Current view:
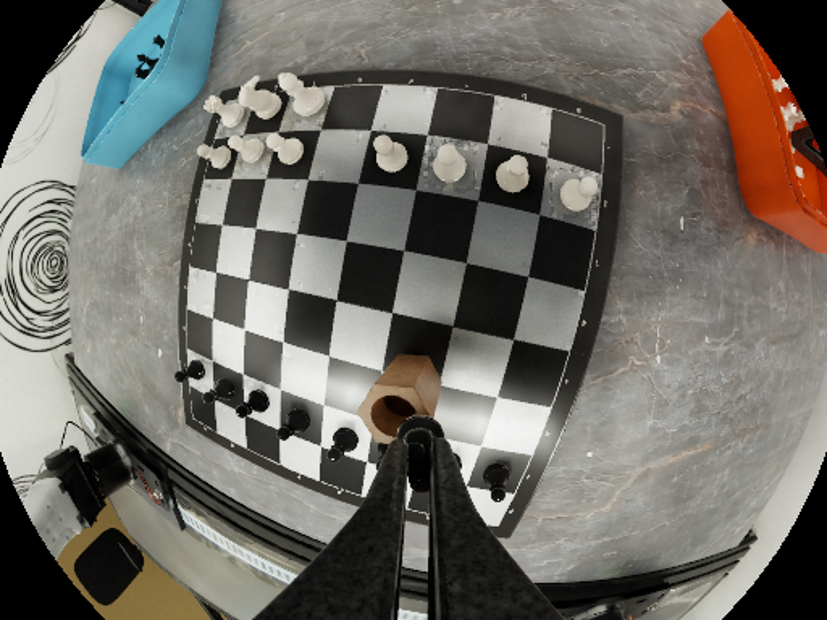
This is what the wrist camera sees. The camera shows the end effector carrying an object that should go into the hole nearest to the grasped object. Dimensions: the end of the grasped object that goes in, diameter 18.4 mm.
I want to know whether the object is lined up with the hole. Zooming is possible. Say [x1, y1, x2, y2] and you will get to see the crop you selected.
[330, 360, 500, 530]
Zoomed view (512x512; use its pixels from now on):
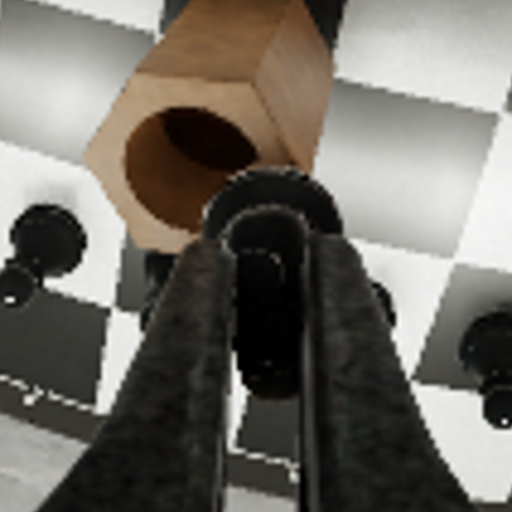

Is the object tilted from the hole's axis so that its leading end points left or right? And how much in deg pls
Left, 7°

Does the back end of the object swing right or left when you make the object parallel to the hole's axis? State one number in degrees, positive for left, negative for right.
7

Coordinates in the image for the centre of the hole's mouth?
[191, 171]

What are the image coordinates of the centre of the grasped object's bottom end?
[272, 220]

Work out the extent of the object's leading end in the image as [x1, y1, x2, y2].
[205, 162, 340, 275]

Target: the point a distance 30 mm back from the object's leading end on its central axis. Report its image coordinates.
[267, 367]

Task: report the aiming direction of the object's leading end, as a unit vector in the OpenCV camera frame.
[0.04, -0.14, 0.99]

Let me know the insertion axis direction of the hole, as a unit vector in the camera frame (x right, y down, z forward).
[0.17, -0.13, 0.98]

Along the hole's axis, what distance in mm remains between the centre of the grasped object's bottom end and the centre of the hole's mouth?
1.5 mm

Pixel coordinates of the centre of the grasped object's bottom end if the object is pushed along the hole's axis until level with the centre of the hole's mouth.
[274, 215]

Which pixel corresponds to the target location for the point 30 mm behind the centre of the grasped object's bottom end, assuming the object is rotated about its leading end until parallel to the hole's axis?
[229, 362]
